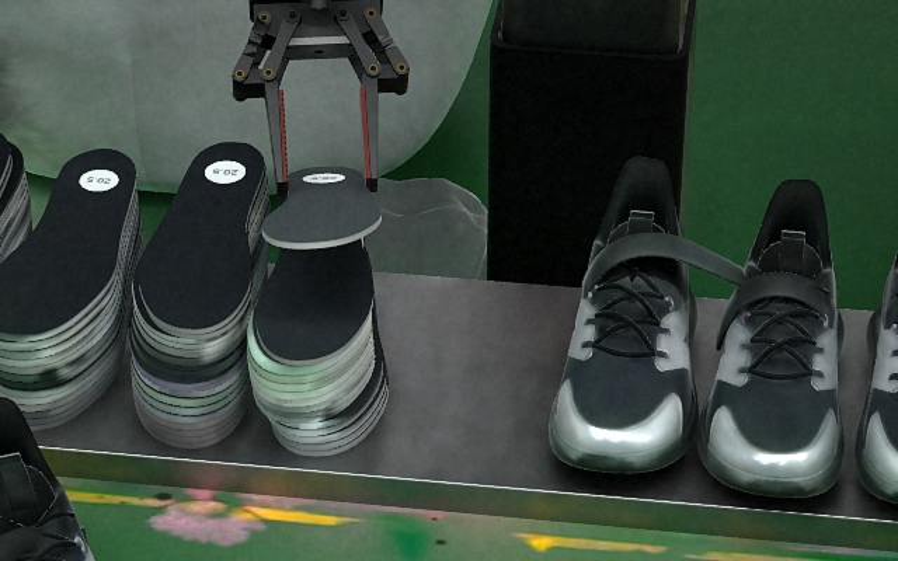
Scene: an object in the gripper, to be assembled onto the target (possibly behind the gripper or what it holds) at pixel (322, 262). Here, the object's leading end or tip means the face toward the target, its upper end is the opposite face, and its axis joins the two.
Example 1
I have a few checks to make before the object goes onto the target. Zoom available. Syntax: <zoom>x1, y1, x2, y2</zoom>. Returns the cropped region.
<zoom>70, 20, 530, 480</zoom>
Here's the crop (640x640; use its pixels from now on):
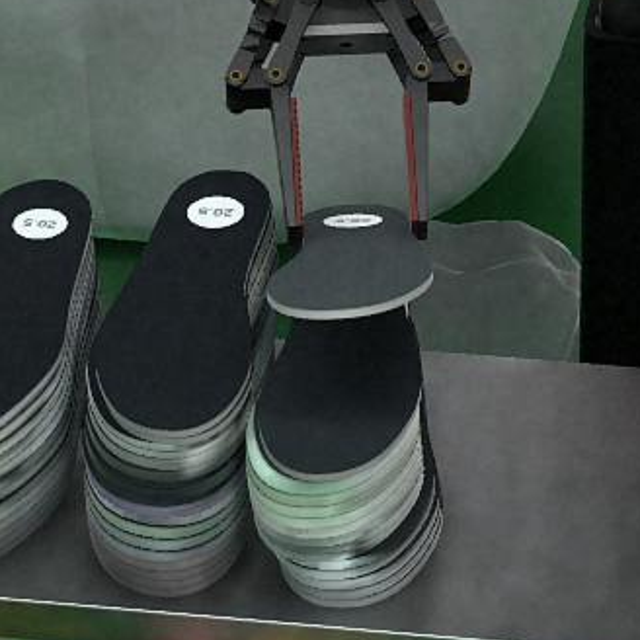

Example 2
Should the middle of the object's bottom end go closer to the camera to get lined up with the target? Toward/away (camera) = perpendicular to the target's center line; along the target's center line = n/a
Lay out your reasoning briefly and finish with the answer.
Leading end at (361, 262), target at (350, 338)
Gap along the axis ≈ 39.7 mm
Pushed straight on, it lands at (362, 331)
Its miss has a component of 6.0 px farther from the camera
Scale that way ≈ 1.14 px/mm
Offset = 6.0 / 1.14 = 5.3 mm
Final answer: yes

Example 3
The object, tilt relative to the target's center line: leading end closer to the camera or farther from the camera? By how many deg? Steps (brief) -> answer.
Leading end at (361, 262)
10 mm back along its center line: (360, 241)
If it were straight, that would be at (360, 244)
The difference has a component of 3.7 px farther from the camera
At about 1.11 px/mm, that's 3.7 / 1.11 = 3.3 mm
Its upper end leans asin(3.3 / 10) = 19° that way, so its leading end points closer to the camera
Final answer: 19° closer
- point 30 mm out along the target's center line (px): (349, 285)
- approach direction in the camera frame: [0.00, 0.83, 0.56]
